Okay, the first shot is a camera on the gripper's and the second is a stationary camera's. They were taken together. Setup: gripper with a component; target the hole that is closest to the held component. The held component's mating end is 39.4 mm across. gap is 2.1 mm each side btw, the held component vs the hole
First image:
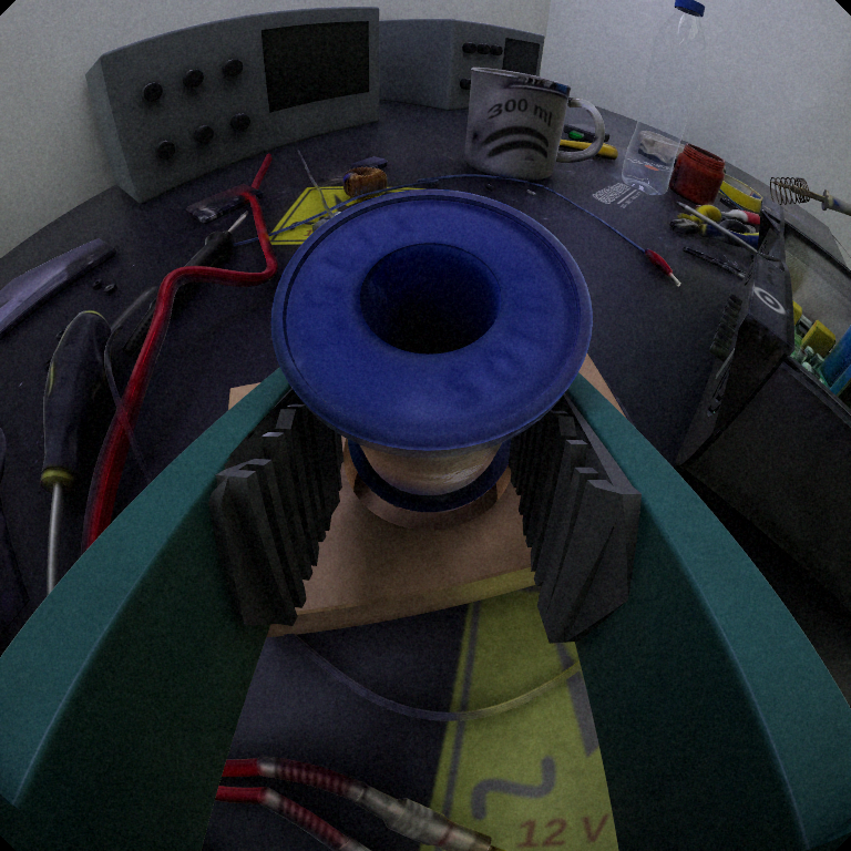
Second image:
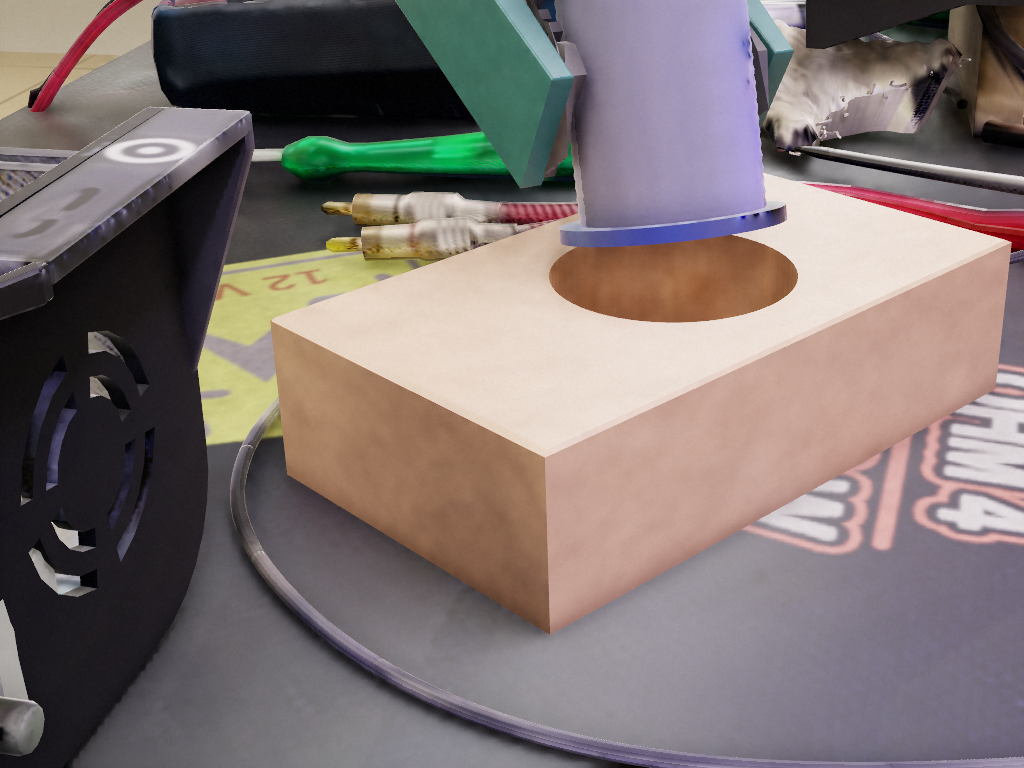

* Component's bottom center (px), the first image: [431, 431]
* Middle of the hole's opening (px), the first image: [429, 450]
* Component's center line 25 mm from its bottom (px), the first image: [430, 385]
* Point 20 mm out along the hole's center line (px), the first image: [433, 400]
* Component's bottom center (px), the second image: [672, 229]
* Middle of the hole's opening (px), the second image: [672, 272]
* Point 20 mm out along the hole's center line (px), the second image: [673, 163]
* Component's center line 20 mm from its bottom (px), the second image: [661, 113]
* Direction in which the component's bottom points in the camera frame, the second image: [0.11, 0.98, 0.19]
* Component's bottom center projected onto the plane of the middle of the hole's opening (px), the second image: [672, 273]
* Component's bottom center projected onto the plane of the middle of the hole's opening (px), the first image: [429, 449]

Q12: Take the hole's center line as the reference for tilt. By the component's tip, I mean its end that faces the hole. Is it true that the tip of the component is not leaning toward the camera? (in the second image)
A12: No

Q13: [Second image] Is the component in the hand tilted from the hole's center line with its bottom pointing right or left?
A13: Right

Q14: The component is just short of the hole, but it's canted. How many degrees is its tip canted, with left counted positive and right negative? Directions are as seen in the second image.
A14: -6°
